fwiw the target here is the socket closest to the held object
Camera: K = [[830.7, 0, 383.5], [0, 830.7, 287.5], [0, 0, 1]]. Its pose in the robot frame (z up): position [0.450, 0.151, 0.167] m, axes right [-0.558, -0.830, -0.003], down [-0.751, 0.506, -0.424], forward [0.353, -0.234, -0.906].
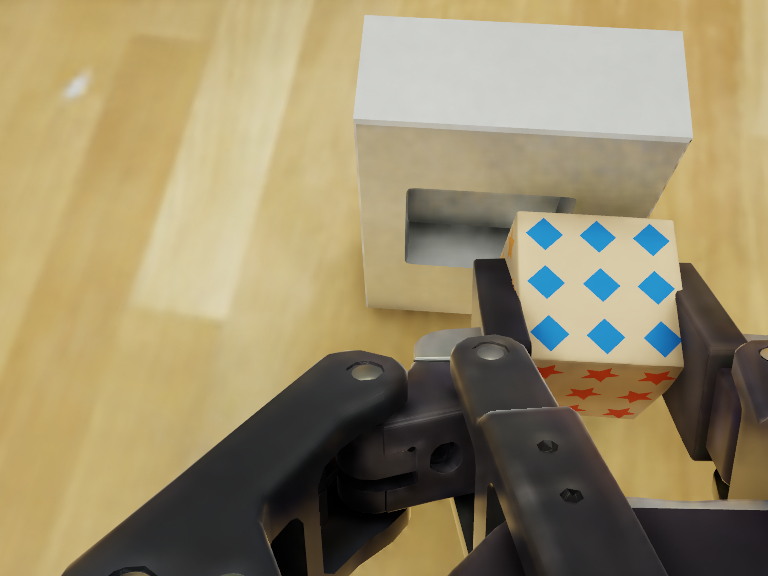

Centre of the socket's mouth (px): (483, 233)
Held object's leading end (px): (576, 249)
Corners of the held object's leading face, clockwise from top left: (517, 204), (675, 217), (626, 287), (490, 276)
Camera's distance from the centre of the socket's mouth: 18.1 cm
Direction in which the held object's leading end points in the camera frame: [0.07, -0.90, 0.44]
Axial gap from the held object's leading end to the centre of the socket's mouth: 6 mm
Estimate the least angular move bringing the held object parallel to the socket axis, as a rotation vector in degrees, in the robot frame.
[-1, -1, 0]
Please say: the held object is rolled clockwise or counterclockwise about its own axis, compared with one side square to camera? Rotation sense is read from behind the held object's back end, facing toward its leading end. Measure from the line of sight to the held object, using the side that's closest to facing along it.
Clockwise
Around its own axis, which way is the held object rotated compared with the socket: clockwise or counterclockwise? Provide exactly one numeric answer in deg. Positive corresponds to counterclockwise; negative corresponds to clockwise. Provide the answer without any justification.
-3
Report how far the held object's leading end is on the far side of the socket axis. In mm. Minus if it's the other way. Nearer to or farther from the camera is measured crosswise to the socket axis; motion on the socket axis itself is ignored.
-4
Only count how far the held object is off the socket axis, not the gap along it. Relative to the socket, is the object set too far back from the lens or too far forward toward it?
Too far forward toward the lens, 4 mm.
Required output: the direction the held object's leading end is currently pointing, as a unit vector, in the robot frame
[0.79, -0.61, -0.02]
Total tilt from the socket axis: 1°
